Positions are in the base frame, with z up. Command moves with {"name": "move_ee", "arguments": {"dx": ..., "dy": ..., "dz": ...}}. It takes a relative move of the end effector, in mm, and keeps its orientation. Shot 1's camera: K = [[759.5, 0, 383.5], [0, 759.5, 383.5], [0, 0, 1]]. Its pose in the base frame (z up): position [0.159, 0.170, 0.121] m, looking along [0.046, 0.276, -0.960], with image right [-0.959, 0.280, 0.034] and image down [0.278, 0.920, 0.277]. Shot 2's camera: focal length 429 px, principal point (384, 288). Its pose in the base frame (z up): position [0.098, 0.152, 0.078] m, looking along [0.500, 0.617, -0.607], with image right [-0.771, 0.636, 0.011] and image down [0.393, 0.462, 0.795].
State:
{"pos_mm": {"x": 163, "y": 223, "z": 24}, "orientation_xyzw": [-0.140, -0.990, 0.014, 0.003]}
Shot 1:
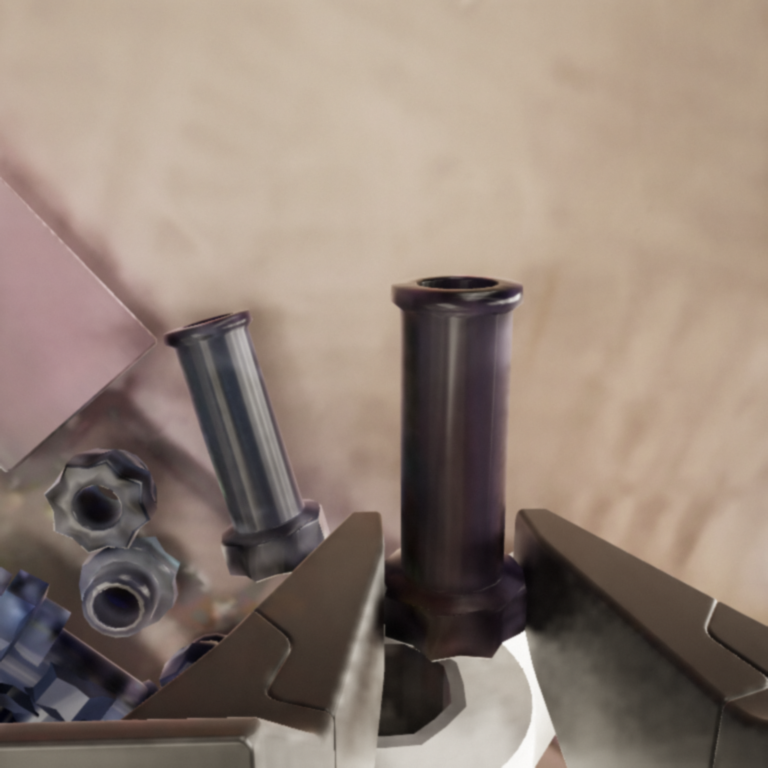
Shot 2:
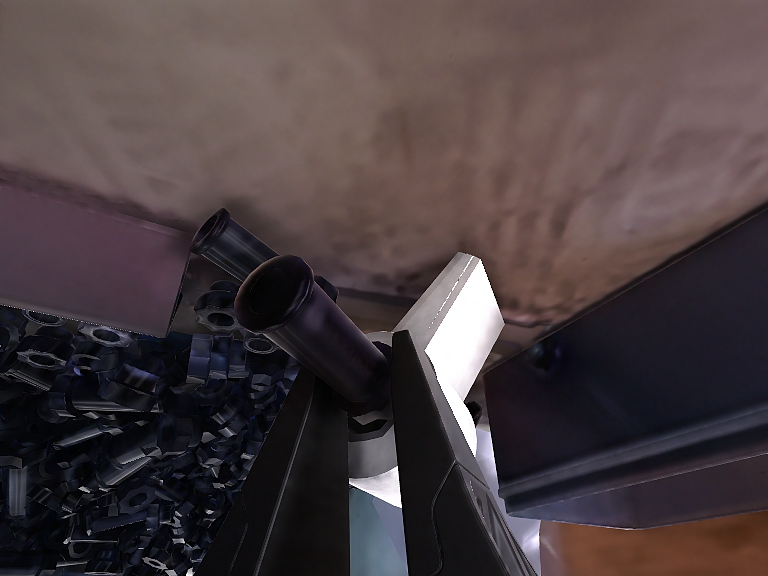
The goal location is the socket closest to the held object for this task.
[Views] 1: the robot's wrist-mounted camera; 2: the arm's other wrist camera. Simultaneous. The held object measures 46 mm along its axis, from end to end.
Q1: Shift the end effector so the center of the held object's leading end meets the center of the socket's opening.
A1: {"name": "move_ee", "arguments": {"dx": 13, "dy": 10, "dz": -4}}

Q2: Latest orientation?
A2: [-0.140, -0.990, 0.014, 0.003]
